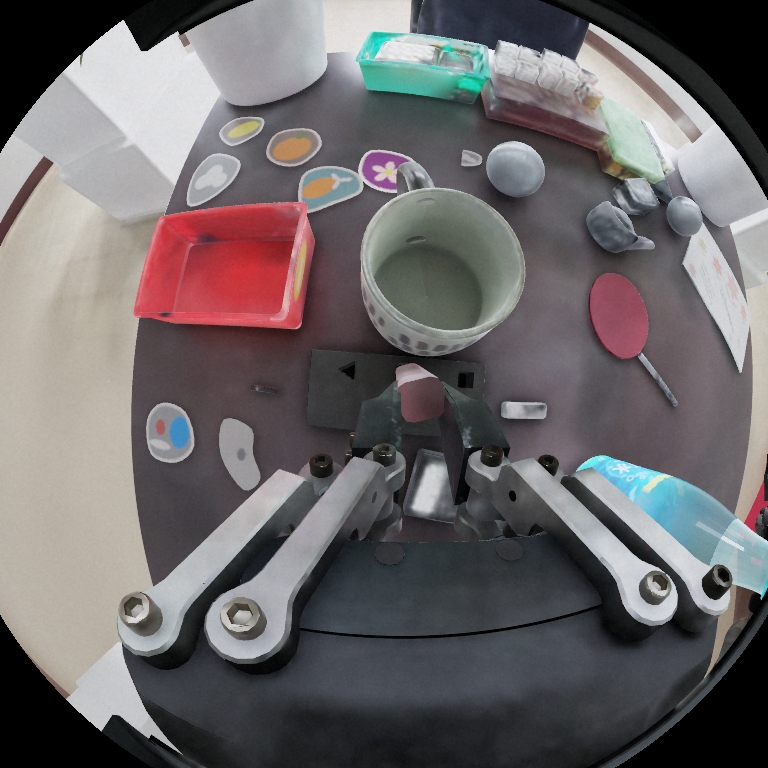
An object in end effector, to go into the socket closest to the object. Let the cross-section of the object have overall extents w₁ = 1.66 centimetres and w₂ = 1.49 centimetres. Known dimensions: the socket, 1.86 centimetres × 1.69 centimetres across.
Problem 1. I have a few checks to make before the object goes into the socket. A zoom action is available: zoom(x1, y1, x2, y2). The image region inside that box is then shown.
zoom(370, 320, 470, 420)
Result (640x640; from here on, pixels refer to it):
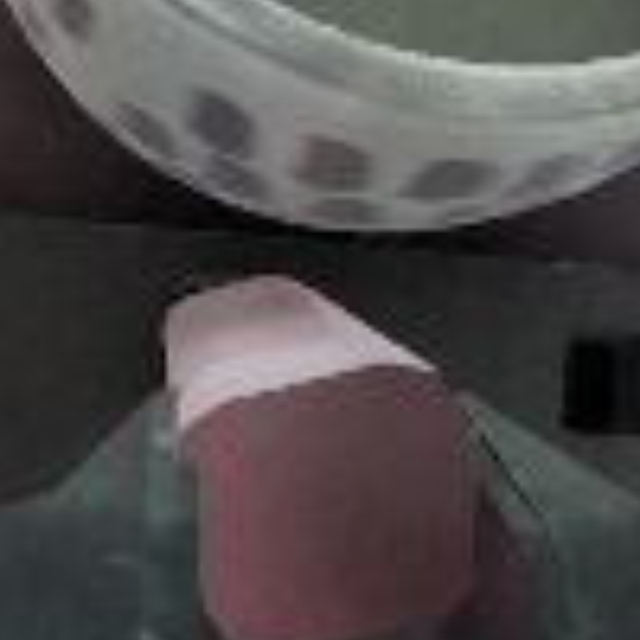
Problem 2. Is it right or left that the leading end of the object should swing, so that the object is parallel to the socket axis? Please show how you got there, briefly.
Leading end at (244, 349)
50 mm back along its center line: (270, 395)
If it were straight, that would be at (293, 324)
The difference has a component of 22.9 px left
At about 11.45 px/mm, that's 22.9 / 11.45 = 2.0 mm
Its tail end leans asin(2.0 / 50) = 2° that way, so its leading end points right
Answer: left
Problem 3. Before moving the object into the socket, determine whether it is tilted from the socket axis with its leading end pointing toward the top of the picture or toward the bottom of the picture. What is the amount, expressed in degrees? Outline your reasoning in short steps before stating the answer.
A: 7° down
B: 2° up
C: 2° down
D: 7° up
Leading end at (244, 349)
50 mm back along its center line: (270, 395)
If it were straight, that would be at (293, 324)
The difference has a component of 70.7 px toward the bottom of the picture
At about 11.52 px/mm, that's 70.7 / 11.52 = 6.1 mm
Its tail end leans asin(6.1 / 50) = 7° that way, so its leading end points toward the top of the picture
Answer: D
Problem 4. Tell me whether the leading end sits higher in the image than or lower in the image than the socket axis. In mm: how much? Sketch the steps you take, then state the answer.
Leading end at (244, 349), socket at (245, 350)
Gap along the axis ≈ 1.4 mm
Pushed straight in, it lands at (243, 350)
Its miss has a component of 0.4 px toward the top of the picture
Scale that way ≈ 8.87 px/mm
Offset = 0.4 / 8.87 = 0.0 mm
Answer: 0.0 mm
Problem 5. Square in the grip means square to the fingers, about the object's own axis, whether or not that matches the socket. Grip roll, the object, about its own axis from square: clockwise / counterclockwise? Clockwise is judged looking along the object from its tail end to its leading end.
counterclockwise
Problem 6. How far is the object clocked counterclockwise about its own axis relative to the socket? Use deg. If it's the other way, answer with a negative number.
18
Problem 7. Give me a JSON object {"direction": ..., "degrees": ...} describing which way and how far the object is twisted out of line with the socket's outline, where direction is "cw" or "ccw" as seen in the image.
{"direction": "ccw", "degrees": 18}
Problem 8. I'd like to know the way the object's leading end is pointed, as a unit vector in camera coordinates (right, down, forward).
[0.03, -0.11, 0.99]
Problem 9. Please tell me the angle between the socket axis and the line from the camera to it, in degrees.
5
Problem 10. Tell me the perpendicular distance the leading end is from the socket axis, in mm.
0.2
